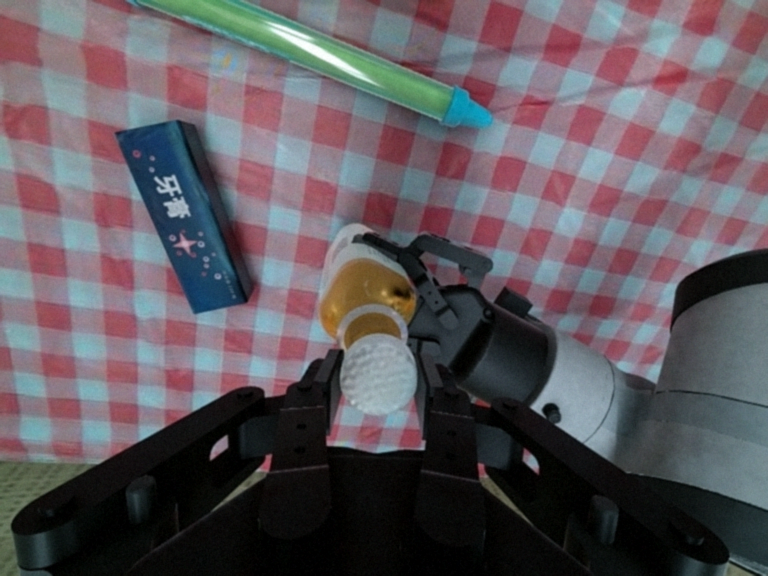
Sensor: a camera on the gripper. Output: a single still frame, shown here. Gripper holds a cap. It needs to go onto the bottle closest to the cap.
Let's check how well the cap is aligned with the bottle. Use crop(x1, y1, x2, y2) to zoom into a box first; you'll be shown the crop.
crop(290, 260, 450, 420)
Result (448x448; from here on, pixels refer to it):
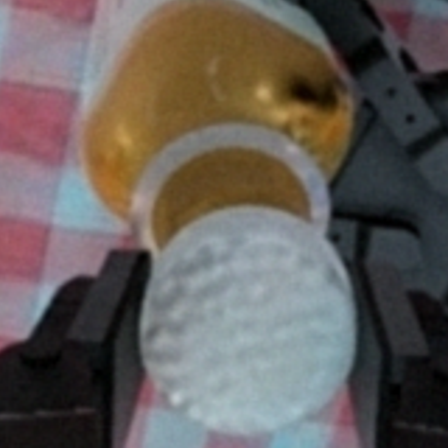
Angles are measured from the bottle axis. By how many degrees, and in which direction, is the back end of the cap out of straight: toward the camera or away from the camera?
14°, toward the camera
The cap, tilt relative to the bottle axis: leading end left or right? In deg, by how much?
Right, 5°
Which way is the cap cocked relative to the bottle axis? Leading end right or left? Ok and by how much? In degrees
Right, 5°
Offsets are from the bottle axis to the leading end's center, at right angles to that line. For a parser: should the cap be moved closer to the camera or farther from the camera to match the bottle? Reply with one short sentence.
It should be moved farther from the camera.
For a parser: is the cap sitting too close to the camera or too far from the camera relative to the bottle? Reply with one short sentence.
It is too close to the camera.
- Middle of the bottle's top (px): [236, 246]
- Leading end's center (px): [249, 303]
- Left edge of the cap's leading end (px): [148, 318]
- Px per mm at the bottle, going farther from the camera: 4.2
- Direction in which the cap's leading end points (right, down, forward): [0.00, -0.17, 0.99]
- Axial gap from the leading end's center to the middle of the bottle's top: 23.2 mm
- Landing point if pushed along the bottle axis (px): [237, 231]
